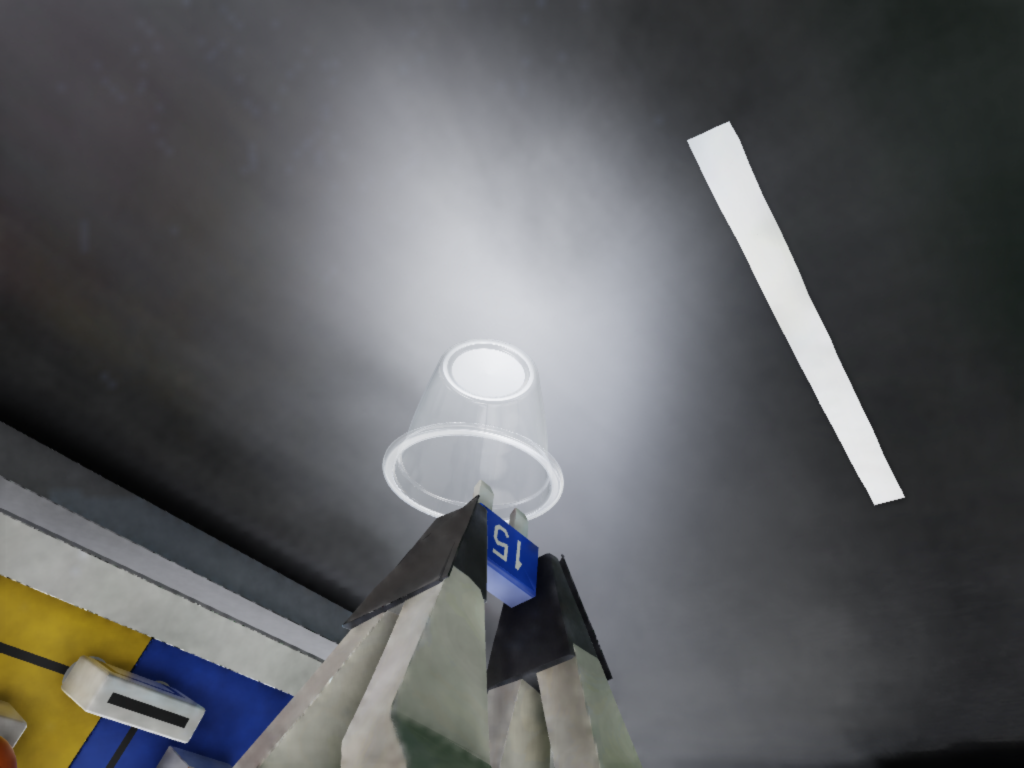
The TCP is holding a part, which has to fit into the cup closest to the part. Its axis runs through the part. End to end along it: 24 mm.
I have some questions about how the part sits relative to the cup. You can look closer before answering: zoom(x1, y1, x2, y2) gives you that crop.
zoom(320, 310, 730, 720)
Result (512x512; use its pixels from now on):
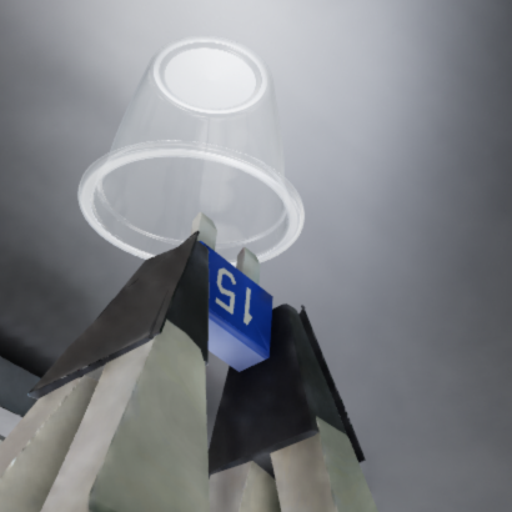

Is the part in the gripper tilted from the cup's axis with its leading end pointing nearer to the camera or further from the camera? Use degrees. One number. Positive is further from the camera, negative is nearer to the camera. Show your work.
Leading end at [228, 234]
20 mm back along its center line: [218, 320]
If it were straight, that would be at [217, 333]
The difference has a component of 10.2 px nearer to the camera
At about 2.53 px/mm, that's 10.2 / 2.53 = 4.0 mm
Its tail end leans asin(4.0 / 20) = 12° that way, so its leading end points further from the camera
Answer: 12

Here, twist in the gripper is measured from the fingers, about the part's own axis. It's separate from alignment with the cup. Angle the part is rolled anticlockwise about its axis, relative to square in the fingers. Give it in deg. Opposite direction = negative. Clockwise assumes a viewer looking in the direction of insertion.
1
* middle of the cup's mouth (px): [190, 215]
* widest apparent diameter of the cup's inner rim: 195 px
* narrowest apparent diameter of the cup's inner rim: 103 px
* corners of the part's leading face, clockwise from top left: [196, 212], [201, 208], [259, 255], [254, 258]
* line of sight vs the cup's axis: 58 degrees
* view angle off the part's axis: 48 degrees
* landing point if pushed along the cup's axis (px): [230, 219]
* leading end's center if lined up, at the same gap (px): [188, 230]
